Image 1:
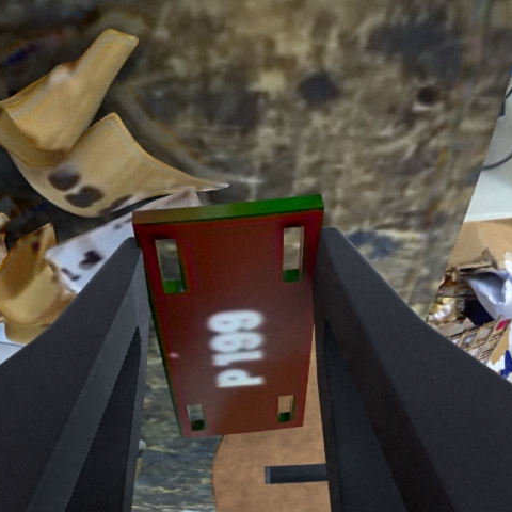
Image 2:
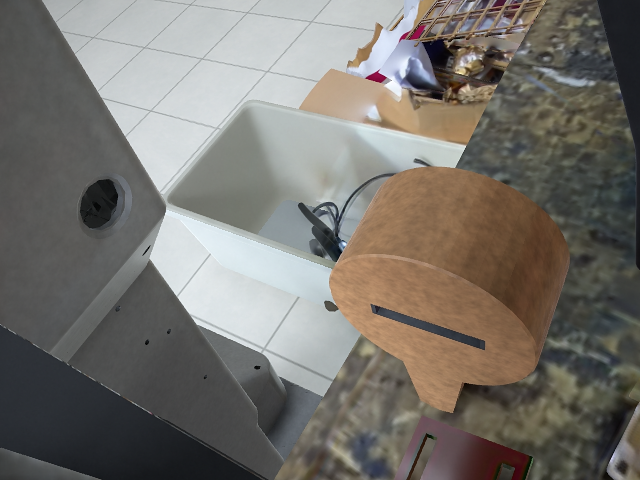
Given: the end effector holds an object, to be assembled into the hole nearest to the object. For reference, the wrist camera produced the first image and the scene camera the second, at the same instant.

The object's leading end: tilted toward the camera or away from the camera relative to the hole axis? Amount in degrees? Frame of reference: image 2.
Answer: 0°
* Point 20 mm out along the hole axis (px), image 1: (335, 444)
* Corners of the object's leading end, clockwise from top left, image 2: (421, 415), (532, 456), (533, 460), (423, 419)
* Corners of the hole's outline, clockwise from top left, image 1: (269, 466), (388, 458), (390, 475), (270, 483)
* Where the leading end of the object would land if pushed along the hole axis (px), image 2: (503, 359)
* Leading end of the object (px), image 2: (475, 437)
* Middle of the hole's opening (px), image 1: (330, 472)
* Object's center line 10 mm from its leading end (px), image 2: (460, 474)
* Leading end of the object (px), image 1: (241, 428)
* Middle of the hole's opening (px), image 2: (425, 326)
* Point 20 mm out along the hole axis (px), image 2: (398, 388)
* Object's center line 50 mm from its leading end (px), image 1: (234, 318)
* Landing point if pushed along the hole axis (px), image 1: (245, 461)

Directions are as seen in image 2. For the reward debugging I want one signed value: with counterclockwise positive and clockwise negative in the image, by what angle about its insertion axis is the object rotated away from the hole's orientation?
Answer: 6°

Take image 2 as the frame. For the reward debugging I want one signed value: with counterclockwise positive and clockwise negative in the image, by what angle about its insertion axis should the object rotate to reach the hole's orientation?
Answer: -6°
